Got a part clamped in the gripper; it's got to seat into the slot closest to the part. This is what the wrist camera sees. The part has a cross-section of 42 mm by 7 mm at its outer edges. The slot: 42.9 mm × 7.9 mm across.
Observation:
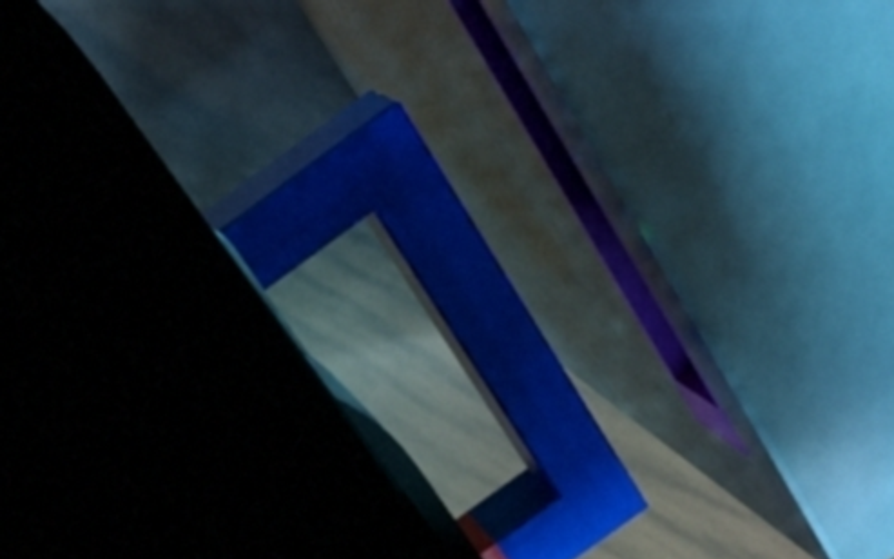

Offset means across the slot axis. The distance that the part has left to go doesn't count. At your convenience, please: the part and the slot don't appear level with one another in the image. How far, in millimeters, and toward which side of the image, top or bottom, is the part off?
Toward the bottom, 4.8 mm
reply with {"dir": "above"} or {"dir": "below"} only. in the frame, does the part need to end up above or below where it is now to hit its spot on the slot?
{"dir": "above"}
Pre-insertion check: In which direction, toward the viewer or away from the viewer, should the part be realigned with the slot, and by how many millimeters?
Toward the viewer, 3.1 mm
